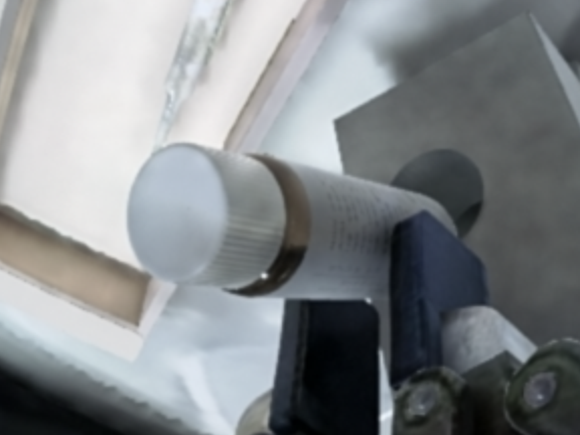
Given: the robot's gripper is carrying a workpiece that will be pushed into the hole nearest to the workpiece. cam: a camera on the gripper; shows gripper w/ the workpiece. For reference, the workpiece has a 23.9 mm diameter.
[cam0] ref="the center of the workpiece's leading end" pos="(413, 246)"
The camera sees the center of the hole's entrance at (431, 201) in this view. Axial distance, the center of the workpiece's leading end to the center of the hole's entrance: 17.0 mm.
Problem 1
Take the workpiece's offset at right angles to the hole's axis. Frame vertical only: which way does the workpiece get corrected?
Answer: Toward the top
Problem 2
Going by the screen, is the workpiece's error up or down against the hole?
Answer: The error is down on the screen.
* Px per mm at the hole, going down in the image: 3.9
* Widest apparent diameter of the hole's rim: 114 px
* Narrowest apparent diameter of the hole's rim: 92 px
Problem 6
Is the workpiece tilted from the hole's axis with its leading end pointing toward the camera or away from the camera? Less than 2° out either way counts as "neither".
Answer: Away
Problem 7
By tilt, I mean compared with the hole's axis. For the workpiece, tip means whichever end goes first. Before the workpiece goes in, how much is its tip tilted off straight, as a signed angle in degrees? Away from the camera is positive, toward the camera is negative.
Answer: +11°
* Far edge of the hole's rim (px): (394, 177)
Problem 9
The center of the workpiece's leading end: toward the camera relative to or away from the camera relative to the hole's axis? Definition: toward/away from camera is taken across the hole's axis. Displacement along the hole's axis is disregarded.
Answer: Toward
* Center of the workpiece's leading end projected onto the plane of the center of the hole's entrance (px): (447, 267)
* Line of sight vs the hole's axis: 36°
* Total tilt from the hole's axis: 15°
